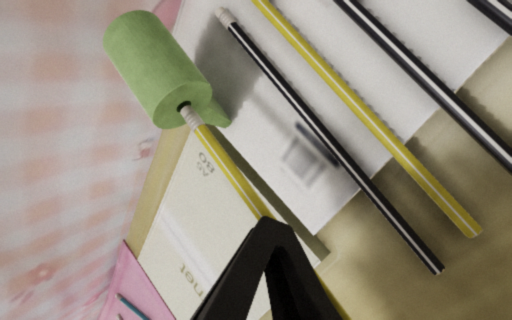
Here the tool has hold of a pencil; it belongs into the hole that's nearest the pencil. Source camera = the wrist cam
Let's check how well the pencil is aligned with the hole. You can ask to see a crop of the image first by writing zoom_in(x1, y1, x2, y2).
zoom_in(140, 60, 240, 160)
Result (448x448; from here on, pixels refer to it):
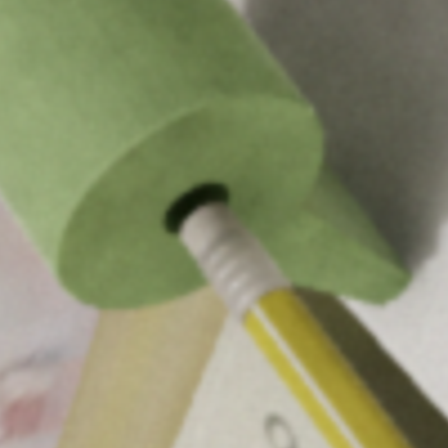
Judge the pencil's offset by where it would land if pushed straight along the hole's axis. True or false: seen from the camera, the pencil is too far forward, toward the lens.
False
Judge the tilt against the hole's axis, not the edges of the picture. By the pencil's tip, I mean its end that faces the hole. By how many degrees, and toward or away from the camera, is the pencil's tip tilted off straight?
6 degrees, away from the camera.
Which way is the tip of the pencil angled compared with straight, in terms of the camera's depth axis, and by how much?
Away from the camera, 6°
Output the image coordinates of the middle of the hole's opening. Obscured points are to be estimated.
[196, 208]
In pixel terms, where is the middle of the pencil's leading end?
[203, 220]
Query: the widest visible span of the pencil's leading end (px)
57 px
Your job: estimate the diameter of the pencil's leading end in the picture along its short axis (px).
34 px
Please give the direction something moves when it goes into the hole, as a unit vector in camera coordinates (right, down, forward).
[-0.58, -0.77, 0.26]
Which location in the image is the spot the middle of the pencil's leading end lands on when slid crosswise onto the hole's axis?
[197, 210]
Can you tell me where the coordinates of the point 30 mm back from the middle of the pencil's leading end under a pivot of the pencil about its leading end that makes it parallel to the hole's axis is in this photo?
[344, 416]
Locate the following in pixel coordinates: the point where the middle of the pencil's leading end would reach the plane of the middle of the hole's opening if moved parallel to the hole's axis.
[202, 218]
